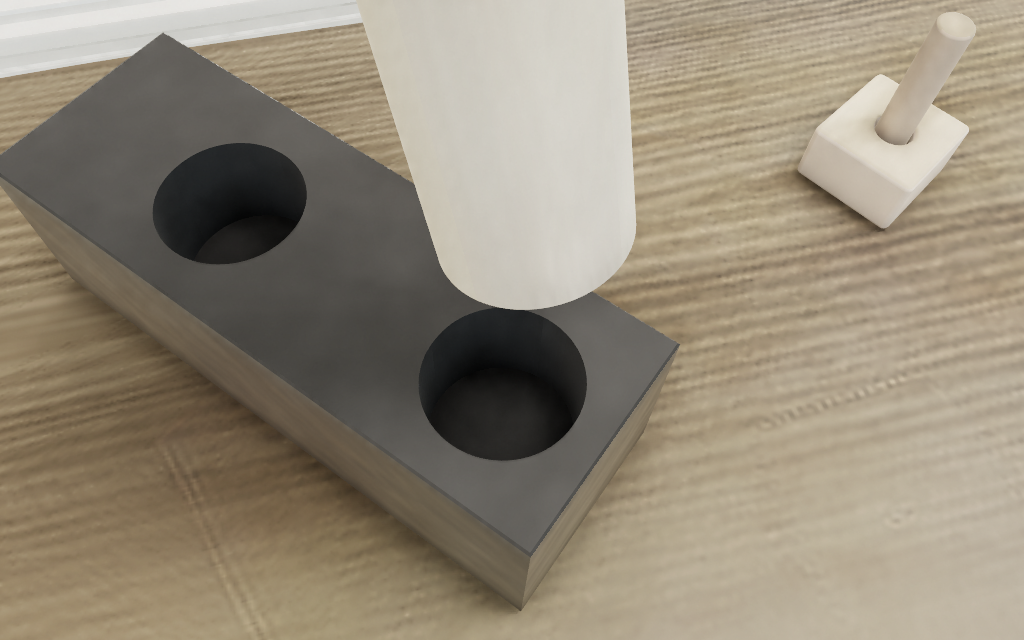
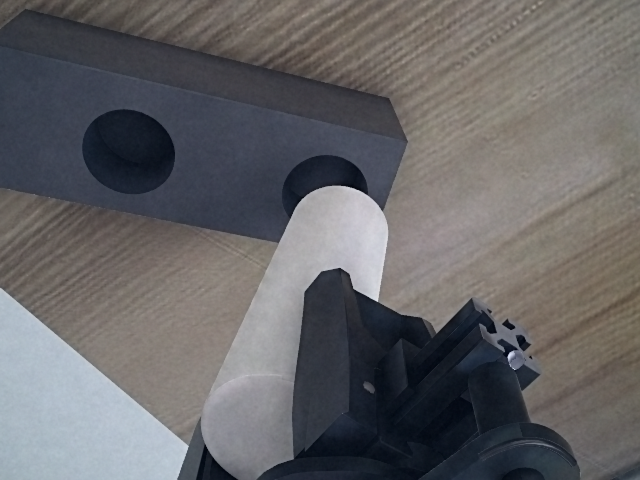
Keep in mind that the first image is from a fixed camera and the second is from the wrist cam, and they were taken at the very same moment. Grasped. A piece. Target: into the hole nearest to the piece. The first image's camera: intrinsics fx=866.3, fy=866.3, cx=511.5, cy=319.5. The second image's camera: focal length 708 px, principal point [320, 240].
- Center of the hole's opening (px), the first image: [502, 380]
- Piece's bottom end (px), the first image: [535, 231]
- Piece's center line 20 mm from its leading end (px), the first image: [513, 124]
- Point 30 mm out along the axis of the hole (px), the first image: [506, 293]
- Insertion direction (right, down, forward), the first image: [-0.03, 0.50, 0.87]
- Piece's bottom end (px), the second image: [339, 230]
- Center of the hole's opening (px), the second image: [324, 195]
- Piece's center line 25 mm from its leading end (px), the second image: [326, 271]
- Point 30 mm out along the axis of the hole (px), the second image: [331, 239]
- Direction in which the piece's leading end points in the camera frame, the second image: [0.16, -0.45, 0.88]
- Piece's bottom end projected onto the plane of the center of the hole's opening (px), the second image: [329, 176]
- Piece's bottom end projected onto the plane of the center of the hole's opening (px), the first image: [524, 350]
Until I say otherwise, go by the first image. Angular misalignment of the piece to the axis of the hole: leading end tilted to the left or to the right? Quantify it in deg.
Right, 11 degrees
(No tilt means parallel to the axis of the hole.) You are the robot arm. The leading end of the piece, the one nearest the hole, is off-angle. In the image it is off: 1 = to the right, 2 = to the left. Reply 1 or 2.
1
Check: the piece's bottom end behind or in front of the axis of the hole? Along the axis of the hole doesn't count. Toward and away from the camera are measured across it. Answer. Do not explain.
Behind
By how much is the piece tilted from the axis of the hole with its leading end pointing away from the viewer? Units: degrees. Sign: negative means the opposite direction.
-7
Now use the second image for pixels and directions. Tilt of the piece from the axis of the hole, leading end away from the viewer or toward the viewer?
Away
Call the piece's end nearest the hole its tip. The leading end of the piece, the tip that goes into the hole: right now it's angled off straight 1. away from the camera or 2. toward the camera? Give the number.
1
